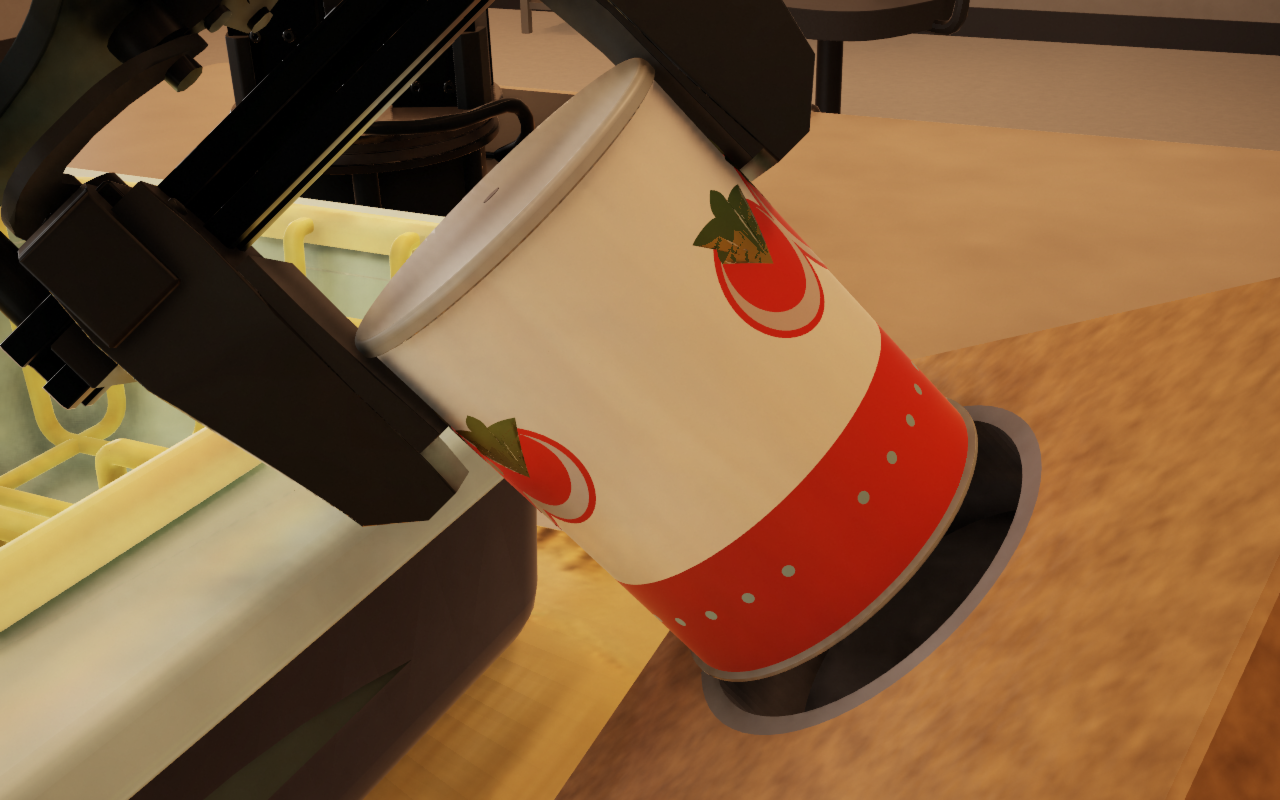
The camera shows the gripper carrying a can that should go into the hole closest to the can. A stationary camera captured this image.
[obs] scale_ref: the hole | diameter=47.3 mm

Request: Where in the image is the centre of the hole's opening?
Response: [860, 560]
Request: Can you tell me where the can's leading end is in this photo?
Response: [827, 533]
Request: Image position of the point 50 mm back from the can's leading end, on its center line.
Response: [549, 254]
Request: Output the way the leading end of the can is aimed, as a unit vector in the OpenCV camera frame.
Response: [0.68, 0.67, 0.29]
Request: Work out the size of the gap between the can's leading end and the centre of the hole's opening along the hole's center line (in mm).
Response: 4 mm
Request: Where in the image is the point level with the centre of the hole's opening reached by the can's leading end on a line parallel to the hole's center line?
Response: [847, 554]
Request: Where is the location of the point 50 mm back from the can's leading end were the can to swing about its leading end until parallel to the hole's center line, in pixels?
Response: [553, 251]
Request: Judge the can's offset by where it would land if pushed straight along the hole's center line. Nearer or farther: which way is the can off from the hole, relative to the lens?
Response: Farther
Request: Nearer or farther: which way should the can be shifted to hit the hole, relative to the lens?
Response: Nearer
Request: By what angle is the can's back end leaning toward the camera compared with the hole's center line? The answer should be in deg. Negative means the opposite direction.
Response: 0
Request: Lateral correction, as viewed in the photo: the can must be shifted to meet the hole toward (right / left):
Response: Right
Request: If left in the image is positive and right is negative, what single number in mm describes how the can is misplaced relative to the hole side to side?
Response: +1 mm
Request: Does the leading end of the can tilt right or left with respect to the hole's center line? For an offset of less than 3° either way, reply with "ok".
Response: ok
